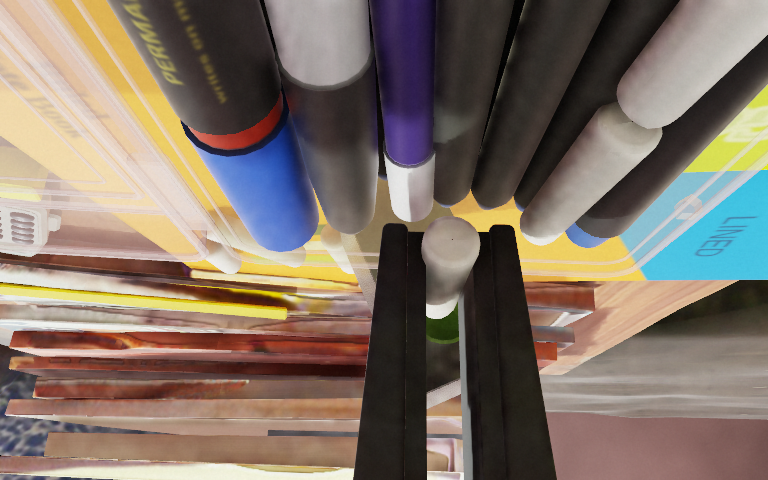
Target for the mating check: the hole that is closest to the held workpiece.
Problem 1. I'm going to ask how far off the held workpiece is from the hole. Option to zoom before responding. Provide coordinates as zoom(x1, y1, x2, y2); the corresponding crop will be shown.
zoom(330, 200, 500, 370)
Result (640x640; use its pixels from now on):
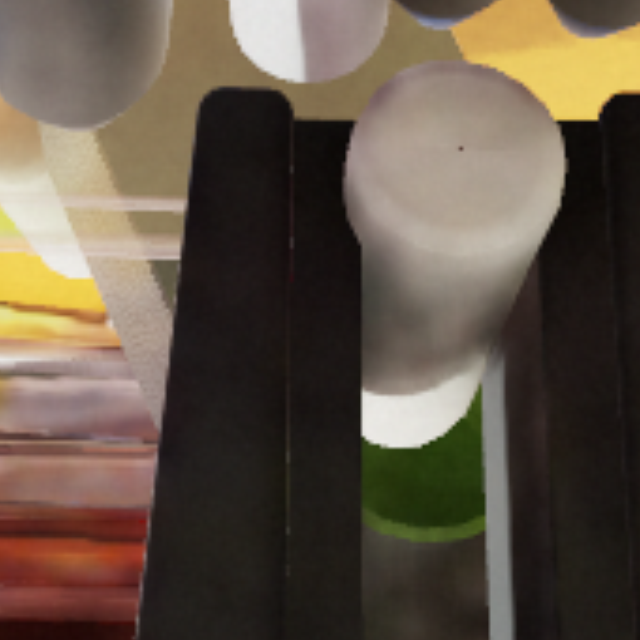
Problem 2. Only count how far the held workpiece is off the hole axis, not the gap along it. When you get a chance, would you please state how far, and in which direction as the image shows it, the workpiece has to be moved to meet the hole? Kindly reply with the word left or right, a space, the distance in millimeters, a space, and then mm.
right 2 mm
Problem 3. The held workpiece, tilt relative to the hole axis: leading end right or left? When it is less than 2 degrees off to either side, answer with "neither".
neither
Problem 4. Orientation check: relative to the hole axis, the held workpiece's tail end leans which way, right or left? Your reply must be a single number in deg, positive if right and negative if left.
0
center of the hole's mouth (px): (427, 411)
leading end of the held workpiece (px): (398, 379)
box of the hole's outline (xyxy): [309, 298, 544, 527]
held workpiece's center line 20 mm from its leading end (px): (428, 271)
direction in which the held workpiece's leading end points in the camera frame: [0.01, 0.35, 0.94]
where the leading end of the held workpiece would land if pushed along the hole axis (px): (391, 403)
